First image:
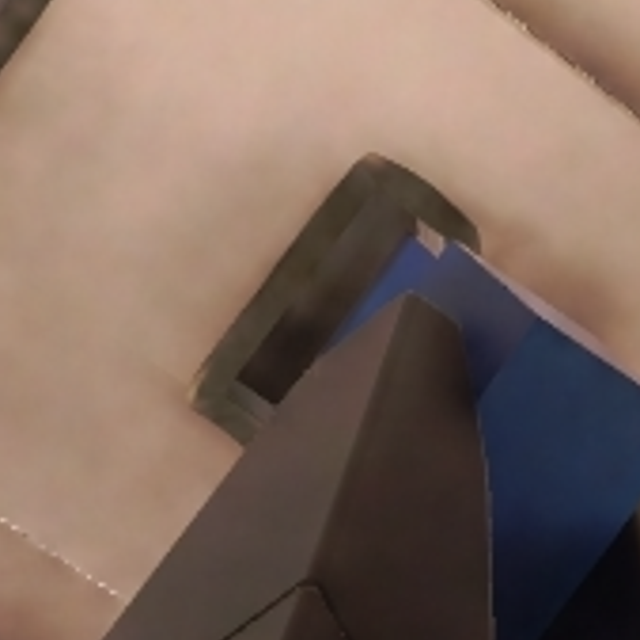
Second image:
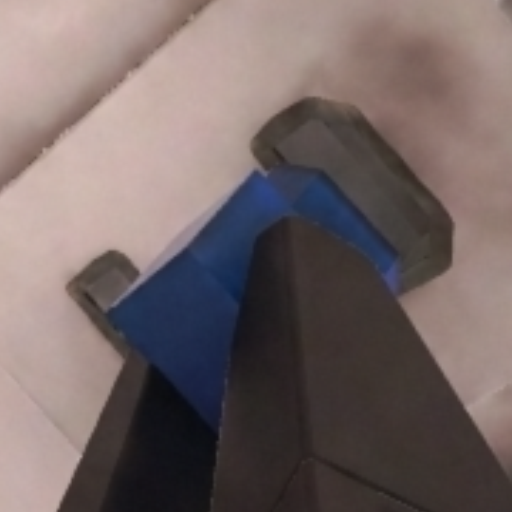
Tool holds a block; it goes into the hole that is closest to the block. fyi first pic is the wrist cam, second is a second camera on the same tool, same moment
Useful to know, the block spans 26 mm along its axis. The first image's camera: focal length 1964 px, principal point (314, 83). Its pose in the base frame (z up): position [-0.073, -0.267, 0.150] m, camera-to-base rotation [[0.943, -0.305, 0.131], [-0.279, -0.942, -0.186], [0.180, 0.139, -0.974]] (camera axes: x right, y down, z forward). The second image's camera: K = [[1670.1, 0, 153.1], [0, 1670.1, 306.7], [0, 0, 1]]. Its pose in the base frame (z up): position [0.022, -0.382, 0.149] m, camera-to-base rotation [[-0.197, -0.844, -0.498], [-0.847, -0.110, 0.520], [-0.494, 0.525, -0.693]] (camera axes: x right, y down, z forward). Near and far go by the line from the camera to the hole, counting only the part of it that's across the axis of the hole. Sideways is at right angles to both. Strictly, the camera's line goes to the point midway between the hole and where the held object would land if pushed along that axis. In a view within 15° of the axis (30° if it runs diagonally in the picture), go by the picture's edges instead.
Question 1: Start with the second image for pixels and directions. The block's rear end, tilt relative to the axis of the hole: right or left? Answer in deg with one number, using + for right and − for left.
1.4

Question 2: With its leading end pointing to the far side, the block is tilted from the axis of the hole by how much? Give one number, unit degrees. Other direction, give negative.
4.9

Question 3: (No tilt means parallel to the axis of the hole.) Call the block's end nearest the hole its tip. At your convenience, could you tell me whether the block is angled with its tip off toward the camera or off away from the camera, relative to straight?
Away

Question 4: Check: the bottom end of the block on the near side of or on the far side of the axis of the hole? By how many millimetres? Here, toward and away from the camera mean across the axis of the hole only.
near side, 0.6 mm

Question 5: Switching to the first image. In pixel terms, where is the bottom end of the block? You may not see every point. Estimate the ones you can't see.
(381, 369)

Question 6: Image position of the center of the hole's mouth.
(352, 329)

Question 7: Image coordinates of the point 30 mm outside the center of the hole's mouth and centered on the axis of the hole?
(457, 466)

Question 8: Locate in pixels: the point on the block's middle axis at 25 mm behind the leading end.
(506, 519)

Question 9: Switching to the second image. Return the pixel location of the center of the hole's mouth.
(359, 195)

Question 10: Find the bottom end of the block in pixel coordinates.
(331, 234)

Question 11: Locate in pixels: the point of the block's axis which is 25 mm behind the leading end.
(227, 367)

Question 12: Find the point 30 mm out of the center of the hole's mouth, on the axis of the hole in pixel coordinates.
(222, 356)

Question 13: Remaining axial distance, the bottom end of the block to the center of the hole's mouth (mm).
8.3 mm

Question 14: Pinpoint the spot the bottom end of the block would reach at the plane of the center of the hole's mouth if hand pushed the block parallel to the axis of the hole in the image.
(365, 194)

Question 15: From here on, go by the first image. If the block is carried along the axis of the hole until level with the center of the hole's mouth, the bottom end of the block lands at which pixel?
(357, 337)
